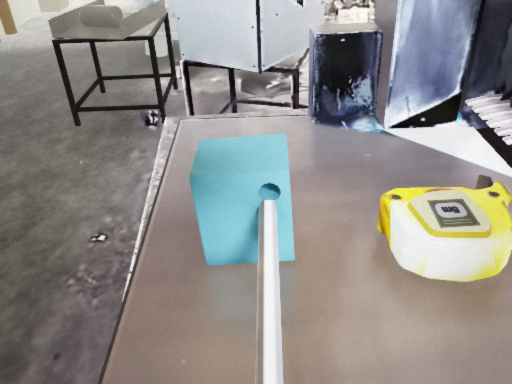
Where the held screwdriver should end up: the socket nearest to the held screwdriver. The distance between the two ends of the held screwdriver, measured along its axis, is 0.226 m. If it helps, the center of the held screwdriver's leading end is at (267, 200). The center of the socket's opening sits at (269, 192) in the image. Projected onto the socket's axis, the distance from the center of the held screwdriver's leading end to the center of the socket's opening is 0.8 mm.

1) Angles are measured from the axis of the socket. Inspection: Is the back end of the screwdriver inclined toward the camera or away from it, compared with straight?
The back end is inclined 2° toward the camera.
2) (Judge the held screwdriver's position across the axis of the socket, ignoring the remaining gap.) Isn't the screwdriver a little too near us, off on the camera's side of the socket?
No
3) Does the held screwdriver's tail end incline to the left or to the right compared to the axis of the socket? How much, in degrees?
1° left
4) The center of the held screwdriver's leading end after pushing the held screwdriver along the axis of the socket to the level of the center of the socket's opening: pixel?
(267, 199)
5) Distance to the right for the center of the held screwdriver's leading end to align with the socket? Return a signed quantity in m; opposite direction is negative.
0.0007
